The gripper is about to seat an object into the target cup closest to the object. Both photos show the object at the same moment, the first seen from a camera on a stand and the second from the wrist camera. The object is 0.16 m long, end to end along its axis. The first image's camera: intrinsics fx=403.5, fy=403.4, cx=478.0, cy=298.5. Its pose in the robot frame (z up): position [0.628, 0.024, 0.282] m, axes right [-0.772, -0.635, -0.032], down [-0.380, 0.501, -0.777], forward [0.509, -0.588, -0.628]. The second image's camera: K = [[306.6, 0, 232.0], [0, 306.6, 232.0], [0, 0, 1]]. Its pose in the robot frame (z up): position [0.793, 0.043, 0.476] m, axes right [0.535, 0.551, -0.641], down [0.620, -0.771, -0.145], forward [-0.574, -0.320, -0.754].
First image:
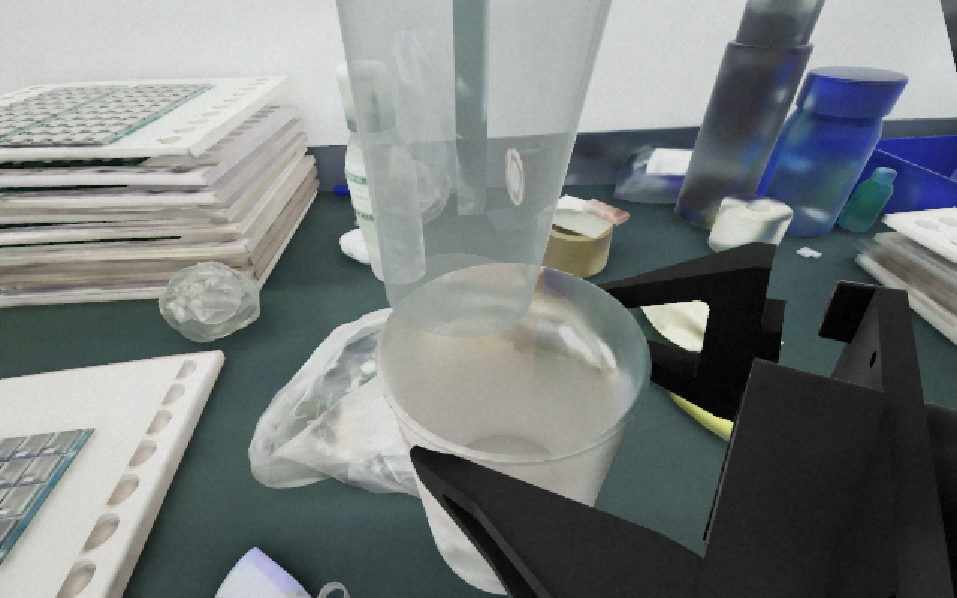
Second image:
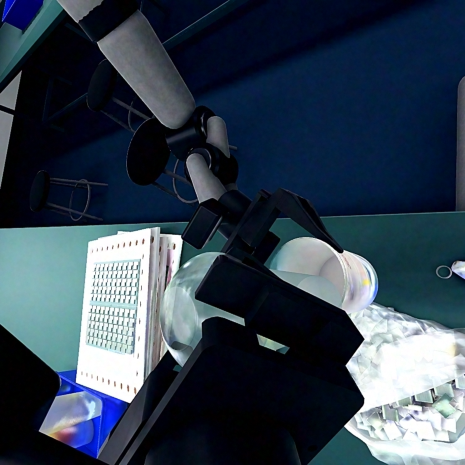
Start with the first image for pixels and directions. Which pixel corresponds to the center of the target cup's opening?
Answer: (510, 336)
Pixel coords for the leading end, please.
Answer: (460, 289)
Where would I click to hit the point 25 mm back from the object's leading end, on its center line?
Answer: (463, 226)
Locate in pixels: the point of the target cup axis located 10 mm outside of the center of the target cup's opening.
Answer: (511, 313)
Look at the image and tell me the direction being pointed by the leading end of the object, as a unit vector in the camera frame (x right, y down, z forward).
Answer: [-0.07, 0.80, 0.59]
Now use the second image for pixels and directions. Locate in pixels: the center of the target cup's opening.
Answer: (303, 279)
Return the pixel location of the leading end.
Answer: (316, 302)
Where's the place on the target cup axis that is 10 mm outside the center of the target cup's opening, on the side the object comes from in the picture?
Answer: (298, 279)
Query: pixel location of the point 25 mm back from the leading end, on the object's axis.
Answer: (301, 304)
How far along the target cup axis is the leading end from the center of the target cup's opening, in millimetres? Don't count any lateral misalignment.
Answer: 4 mm
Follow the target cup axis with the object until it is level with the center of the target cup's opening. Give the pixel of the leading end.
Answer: (318, 302)
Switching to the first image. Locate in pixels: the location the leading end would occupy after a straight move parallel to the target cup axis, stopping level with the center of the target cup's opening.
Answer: (460, 298)
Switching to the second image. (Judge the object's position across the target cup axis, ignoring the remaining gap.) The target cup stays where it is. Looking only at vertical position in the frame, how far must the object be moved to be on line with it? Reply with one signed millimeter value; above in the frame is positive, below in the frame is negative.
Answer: +22 mm
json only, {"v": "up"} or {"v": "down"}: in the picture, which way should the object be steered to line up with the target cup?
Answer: {"v": "up"}
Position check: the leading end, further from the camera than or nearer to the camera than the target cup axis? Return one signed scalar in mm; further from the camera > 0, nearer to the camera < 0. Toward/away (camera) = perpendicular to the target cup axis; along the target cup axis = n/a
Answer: -15
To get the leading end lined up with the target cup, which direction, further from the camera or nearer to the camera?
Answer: further
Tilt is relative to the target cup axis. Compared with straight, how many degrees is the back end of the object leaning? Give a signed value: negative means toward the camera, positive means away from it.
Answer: +5.8°
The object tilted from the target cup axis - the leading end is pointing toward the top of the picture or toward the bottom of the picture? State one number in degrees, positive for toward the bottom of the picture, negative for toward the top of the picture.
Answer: -1.8
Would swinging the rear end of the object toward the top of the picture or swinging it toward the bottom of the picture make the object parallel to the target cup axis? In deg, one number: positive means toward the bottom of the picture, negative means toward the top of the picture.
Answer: -1.8
